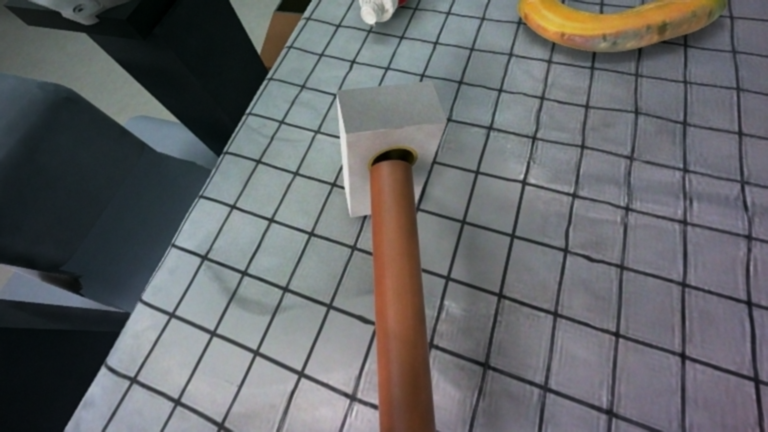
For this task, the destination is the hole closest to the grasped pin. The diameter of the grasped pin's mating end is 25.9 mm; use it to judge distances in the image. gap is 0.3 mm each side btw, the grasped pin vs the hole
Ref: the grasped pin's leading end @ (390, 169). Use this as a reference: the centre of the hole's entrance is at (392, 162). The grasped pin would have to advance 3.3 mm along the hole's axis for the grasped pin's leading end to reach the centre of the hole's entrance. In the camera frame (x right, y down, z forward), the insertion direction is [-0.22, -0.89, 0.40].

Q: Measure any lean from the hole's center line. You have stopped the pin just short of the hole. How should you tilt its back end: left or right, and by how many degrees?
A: Right, 10.3°

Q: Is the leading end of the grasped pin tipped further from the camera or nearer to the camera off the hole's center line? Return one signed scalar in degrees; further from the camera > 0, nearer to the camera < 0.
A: -3.6

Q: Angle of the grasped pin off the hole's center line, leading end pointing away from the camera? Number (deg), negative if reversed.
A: -3.6

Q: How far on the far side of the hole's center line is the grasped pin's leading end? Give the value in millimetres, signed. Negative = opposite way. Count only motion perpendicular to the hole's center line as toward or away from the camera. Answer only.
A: 1.6
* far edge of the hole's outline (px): (395, 173)
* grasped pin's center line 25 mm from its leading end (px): (393, 208)
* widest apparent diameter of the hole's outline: 44 px
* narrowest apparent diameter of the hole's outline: 24 px
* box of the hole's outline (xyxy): [371, 148, 414, 174]
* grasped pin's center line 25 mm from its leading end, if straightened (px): (400, 205)
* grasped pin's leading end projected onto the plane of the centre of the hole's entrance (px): (389, 165)
